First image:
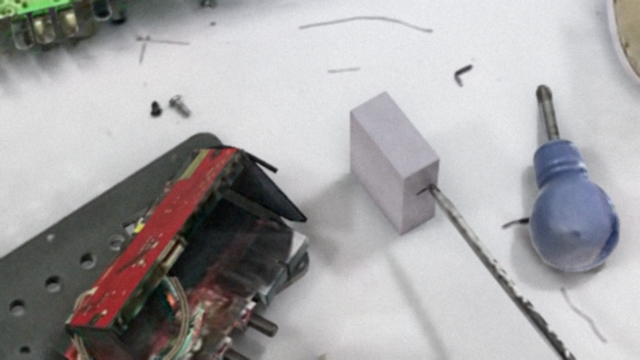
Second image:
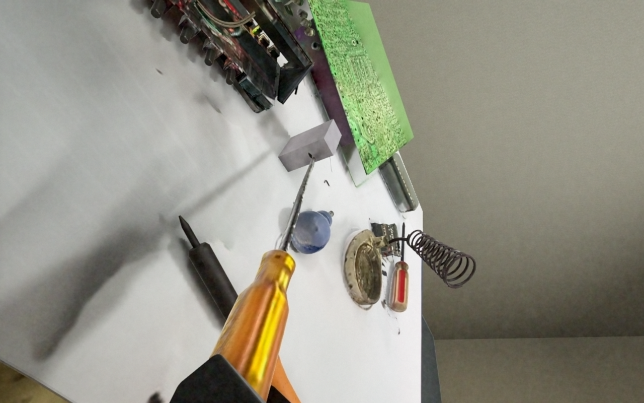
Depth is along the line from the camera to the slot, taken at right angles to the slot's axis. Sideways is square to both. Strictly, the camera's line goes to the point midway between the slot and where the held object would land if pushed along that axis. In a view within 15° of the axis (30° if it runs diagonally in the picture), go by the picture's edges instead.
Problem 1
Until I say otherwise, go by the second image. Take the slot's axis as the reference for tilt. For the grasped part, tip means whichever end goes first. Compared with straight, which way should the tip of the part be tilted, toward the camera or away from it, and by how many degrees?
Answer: Toward the camera, 9°
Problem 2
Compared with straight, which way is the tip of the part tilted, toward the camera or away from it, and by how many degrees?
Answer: Away from the camera, 9°
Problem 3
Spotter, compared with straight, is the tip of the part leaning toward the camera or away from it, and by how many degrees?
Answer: Away from the camera, 9°
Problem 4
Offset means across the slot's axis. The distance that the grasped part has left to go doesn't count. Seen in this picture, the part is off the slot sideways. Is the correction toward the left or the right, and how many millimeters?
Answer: Toward the left, 4.1 mm
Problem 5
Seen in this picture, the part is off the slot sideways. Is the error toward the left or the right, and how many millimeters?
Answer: Toward the right, 4.1 mm
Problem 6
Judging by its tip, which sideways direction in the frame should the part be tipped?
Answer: Right
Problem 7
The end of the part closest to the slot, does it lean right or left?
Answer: It leans left.
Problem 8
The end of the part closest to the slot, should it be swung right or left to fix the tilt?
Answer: It should be swung right.
